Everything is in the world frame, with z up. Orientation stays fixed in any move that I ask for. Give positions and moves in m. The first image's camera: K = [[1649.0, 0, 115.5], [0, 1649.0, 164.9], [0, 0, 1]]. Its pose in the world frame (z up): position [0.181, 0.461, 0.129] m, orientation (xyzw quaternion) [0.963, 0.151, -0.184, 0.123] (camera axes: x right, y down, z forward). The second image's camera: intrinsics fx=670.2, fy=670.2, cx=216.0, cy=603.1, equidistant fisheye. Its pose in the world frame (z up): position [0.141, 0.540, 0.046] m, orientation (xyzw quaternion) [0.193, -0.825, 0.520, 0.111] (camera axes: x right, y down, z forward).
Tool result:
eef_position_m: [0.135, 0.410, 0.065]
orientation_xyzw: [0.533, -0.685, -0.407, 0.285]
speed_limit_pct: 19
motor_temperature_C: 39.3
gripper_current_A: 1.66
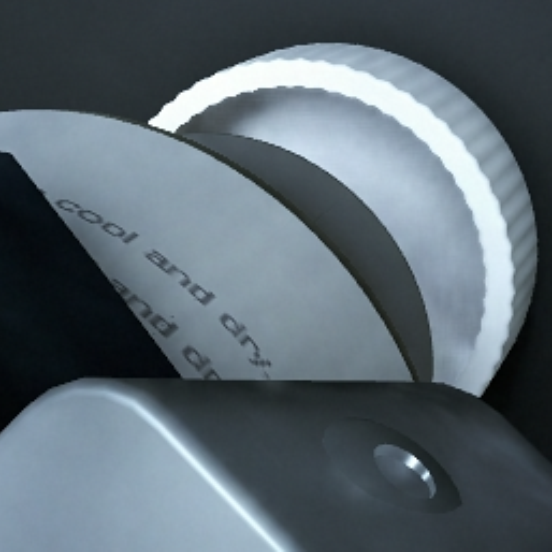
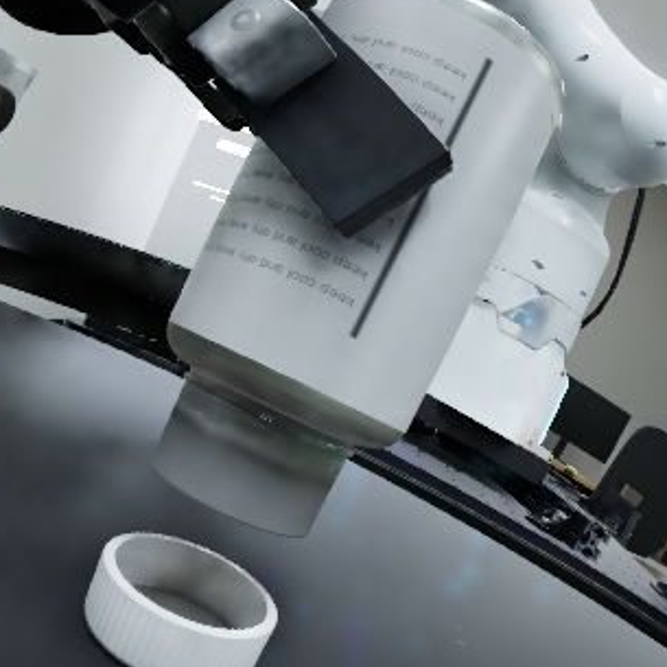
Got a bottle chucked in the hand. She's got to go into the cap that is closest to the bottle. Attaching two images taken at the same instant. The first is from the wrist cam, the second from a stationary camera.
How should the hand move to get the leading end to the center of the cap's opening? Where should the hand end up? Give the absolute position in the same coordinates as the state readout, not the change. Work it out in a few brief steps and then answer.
Now at [0.135, 0.410, 0.065]
Move by [0.000, 0.001, -0.020]
x: 0.135 + 0.000 = 0.135
y: 0.410 + 0.001 = 0.411
z: 0.065 - 0.020 = 0.045
Final answer: [0.135, 0.411, 0.045]
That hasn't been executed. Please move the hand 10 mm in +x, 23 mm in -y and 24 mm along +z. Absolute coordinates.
[0.145, 0.387, 0.089]
